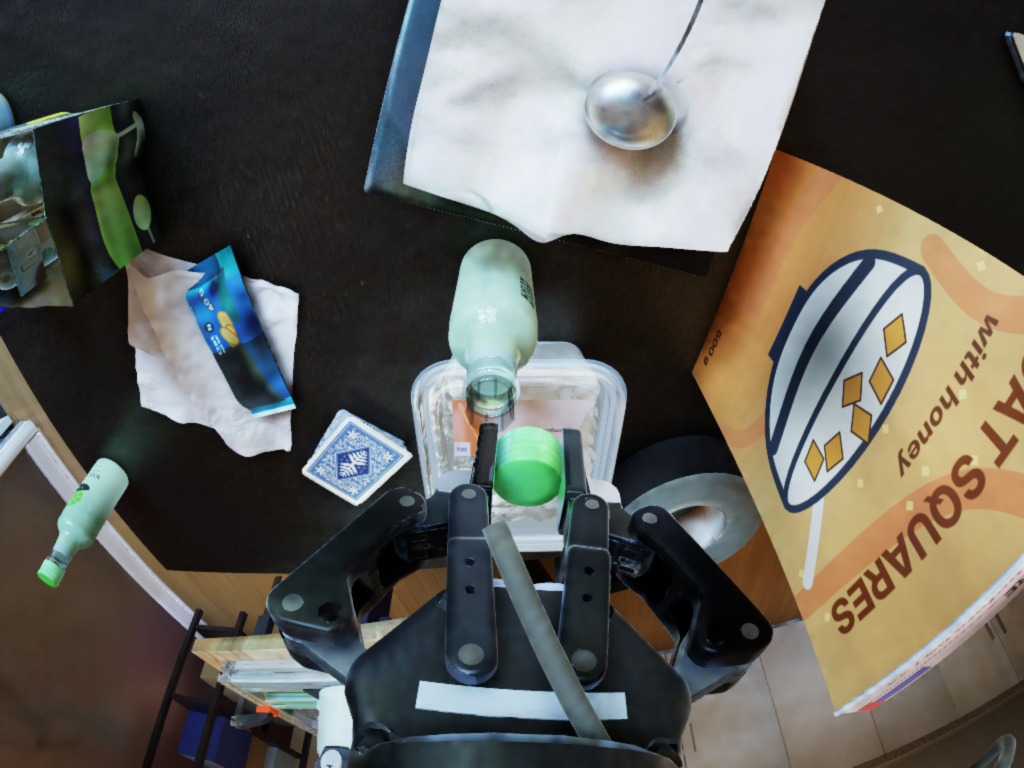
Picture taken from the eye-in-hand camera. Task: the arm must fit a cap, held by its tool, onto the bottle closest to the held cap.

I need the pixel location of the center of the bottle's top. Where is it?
[490, 415]

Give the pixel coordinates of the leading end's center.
[528, 451]

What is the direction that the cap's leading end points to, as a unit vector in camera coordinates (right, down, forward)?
[0.06, -0.58, 0.81]

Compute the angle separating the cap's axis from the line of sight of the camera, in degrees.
43 degrees

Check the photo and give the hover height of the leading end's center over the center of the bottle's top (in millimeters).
21.9 mm

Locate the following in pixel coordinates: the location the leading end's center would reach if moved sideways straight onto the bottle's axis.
[489, 450]

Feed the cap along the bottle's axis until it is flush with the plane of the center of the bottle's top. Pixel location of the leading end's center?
[526, 416]

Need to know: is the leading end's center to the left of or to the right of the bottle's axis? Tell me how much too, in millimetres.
Right, 15.1 mm

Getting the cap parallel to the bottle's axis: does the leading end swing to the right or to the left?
Left

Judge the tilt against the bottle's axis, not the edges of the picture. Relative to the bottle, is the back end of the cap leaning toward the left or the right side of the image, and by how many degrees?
Toward the left side, 4 degrees
